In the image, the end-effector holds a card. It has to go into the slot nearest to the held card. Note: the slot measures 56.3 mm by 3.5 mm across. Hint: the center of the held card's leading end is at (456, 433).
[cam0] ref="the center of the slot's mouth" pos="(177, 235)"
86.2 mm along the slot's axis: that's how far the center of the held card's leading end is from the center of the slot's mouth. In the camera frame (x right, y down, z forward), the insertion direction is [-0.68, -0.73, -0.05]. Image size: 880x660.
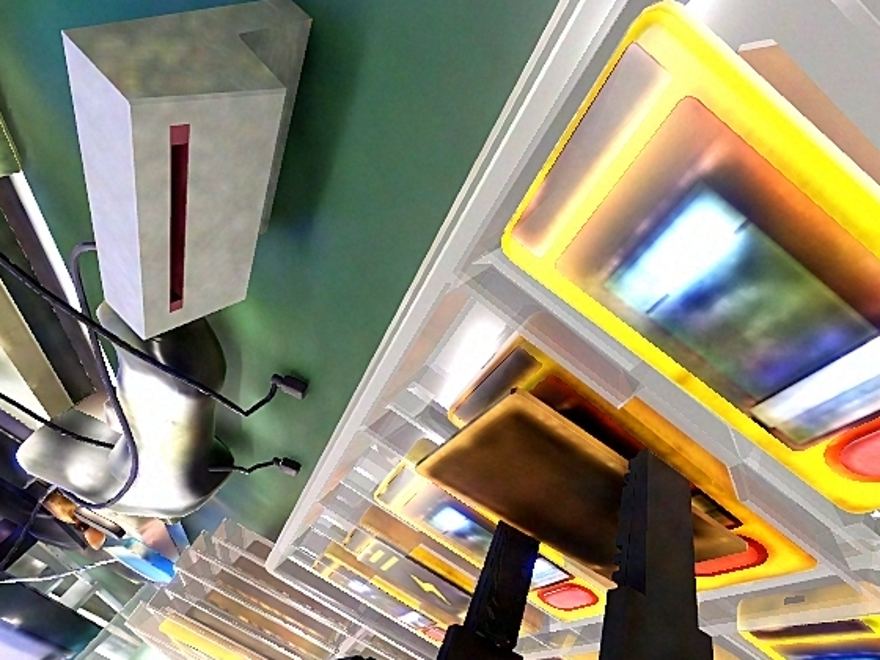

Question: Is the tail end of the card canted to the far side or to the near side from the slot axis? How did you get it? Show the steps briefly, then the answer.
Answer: If it were straight, the card would be seen about 91° from end-on
It's seen about 105° from end-on
Its tail end leans 105 - 91 = 14° to the far side, so its leading end points to the near side
Answer: Far side
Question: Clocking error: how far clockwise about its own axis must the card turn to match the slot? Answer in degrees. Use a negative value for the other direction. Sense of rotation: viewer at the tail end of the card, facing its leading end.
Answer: -2
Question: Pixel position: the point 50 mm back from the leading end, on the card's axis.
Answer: (592, 515)
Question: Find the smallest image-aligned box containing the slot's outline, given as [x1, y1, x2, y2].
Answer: [170, 143, 187, 303]
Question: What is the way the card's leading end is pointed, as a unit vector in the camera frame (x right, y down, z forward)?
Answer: [-0.78, -0.52, -0.33]
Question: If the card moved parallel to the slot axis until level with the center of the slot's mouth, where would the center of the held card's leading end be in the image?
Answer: (230, 193)
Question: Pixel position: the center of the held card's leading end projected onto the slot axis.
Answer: (408, 478)
